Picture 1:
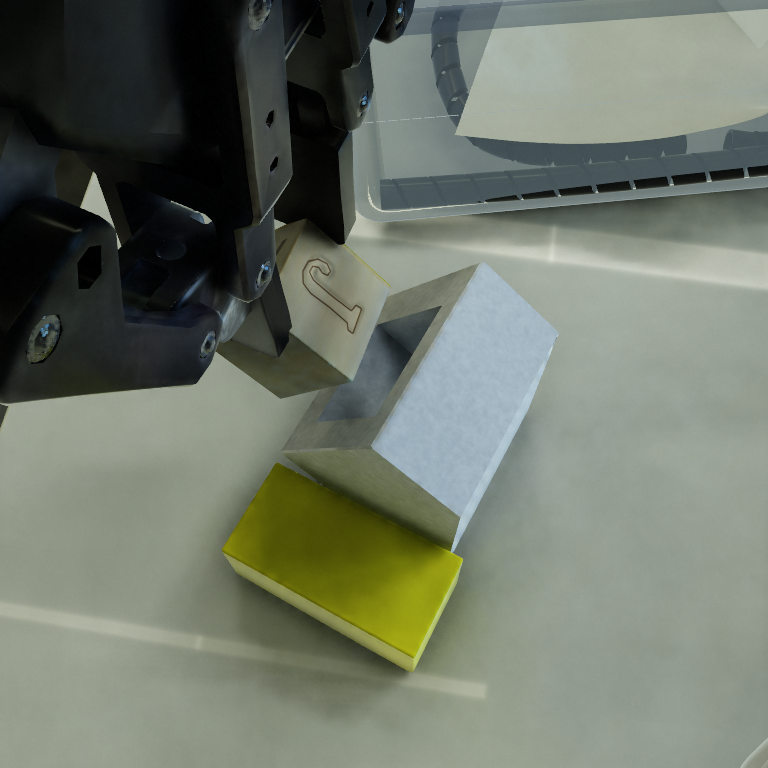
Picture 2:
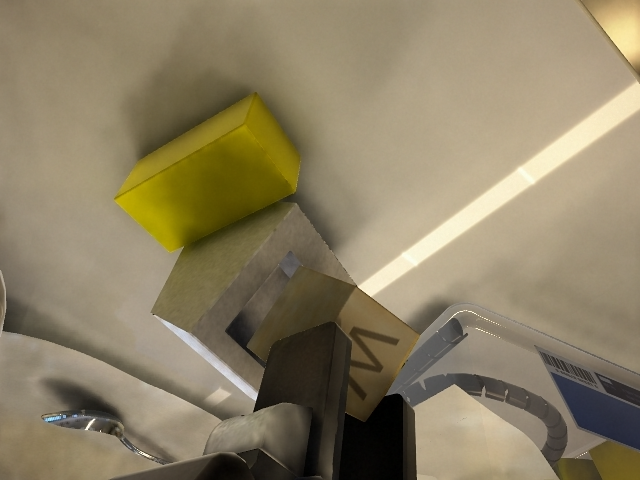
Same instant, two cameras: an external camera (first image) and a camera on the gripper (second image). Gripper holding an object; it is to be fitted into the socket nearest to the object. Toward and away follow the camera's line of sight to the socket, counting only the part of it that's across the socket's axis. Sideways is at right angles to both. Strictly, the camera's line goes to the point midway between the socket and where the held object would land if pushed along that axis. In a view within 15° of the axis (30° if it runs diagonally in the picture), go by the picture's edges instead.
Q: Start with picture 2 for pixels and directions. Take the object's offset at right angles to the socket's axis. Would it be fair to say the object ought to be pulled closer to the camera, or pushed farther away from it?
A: pushed

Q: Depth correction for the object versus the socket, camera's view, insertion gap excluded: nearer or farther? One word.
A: farther

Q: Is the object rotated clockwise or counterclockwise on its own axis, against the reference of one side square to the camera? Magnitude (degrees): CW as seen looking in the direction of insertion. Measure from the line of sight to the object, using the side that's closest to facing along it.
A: 1° counterclockwise

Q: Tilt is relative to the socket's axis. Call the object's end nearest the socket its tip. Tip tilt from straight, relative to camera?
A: 7° away from the camera.

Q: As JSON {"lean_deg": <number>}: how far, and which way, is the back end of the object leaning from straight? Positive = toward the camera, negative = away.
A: {"lean_deg": 7}

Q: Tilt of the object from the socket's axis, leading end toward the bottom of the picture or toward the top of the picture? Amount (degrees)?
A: 8° up

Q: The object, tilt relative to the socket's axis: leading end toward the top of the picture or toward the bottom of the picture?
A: Up

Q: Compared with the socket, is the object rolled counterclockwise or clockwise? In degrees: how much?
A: 12° counterclockwise

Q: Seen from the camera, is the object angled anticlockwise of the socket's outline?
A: Yes
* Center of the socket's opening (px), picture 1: [376, 366]
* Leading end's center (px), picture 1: [335, 343]
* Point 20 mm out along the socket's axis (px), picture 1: [320, 319]
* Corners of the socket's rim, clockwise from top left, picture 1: [377, 324], [443, 303], [375, 416], [314, 423]
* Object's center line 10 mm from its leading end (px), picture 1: [308, 320]
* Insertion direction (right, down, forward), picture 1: [0.72, 0.60, 0.35]
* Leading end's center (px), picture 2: [306, 325]
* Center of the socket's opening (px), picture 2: [288, 320]
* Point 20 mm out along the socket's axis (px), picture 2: [326, 334]
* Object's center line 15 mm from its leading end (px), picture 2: [332, 342]
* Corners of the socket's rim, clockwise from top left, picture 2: [289, 248], [339, 311], [286, 389], [224, 331]
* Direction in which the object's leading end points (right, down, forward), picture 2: [-0.53, -0.17, 0.83]
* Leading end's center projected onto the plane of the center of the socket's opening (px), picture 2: [282, 317]
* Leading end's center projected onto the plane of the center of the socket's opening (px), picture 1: [372, 374]
